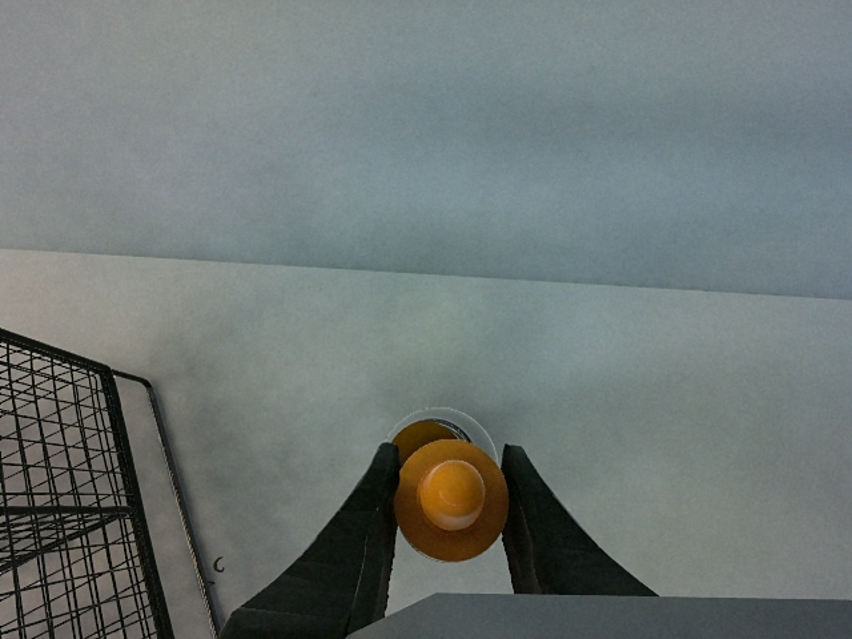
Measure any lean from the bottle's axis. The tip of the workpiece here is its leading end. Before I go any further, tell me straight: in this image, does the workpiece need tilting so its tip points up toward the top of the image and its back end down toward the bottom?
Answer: Yes
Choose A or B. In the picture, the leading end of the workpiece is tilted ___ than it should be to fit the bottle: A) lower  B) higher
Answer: A
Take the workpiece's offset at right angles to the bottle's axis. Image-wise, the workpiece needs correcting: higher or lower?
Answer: Higher
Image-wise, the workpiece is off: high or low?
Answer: Low
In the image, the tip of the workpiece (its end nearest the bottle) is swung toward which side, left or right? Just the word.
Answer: left
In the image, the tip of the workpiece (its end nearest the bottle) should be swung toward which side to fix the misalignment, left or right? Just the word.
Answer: right
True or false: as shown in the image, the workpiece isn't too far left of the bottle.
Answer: True
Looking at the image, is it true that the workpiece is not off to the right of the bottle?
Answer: No
